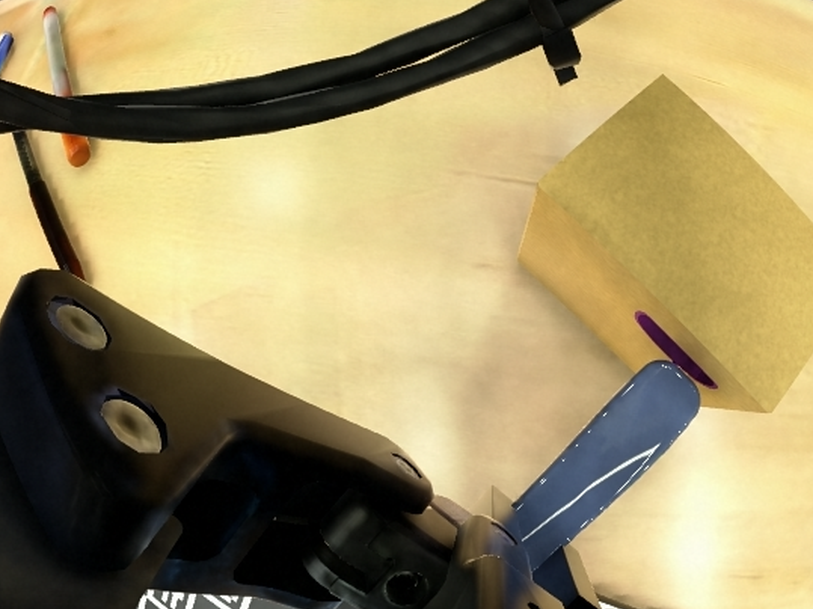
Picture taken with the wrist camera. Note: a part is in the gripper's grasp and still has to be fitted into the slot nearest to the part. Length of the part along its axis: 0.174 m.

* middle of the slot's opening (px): (673, 351)
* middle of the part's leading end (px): (685, 373)
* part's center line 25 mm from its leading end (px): (611, 452)
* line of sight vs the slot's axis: 73°
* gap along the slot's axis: 2.3 mm
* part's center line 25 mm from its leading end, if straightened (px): (615, 455)
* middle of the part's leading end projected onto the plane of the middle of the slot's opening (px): (691, 366)
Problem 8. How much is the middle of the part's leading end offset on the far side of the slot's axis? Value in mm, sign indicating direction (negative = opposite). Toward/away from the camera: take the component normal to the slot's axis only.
-0.2
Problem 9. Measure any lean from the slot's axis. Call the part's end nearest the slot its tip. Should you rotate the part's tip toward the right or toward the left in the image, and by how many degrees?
Toward the left, 3°
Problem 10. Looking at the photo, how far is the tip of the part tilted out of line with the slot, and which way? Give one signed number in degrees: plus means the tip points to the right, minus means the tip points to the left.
3°
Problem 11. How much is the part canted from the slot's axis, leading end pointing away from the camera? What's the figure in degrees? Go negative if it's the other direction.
-10
